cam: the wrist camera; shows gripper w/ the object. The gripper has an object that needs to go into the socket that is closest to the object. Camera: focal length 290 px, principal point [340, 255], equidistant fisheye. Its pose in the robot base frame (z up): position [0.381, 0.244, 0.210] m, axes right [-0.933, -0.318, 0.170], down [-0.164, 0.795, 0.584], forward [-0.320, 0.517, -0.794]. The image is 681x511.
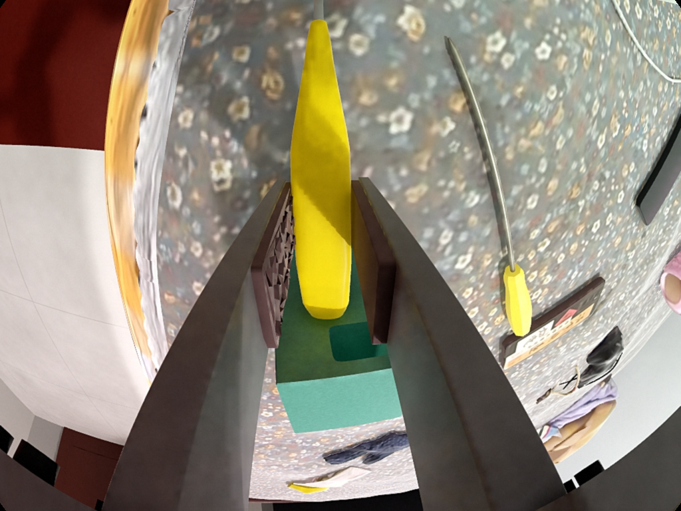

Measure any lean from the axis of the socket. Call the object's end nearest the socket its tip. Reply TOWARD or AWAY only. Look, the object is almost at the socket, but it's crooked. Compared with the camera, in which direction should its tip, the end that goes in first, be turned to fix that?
AWAY

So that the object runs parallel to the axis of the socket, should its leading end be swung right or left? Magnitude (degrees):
left, 1°

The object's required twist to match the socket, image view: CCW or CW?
CCW

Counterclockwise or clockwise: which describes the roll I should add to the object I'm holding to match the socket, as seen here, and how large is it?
Counterclockwise, 11°.

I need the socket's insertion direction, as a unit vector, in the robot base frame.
[-0.32, 0.95, 0.00]

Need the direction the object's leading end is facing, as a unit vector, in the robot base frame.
[-0.30, 0.94, 0.17]

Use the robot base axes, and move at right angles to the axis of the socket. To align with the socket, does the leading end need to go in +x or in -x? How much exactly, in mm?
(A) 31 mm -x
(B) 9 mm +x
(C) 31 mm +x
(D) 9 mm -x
D

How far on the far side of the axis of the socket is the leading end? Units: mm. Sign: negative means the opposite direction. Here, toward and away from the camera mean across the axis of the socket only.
13

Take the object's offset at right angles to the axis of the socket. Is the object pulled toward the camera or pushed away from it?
pushed

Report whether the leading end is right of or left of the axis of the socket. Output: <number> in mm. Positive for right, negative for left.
-12

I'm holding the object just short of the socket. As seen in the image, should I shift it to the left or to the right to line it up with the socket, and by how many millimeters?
To the right, 12 mm

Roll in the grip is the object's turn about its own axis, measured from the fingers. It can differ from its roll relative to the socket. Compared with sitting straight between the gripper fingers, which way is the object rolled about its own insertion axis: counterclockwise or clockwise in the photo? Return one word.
clockwise

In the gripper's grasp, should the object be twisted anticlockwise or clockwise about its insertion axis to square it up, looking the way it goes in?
Anticlockwise

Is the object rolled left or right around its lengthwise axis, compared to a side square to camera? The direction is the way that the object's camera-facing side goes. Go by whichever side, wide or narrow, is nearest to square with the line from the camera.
left
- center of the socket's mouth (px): [358, 340]
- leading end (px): [326, 311]
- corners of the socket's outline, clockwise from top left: [327, 326], [379, 319], [391, 354], [334, 362]
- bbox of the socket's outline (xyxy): [327, 319, 391, 362]
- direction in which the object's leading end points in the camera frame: [0.01, 0.89, 0.45]
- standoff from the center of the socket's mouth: 2 mm
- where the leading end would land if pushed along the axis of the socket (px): [327, 314]
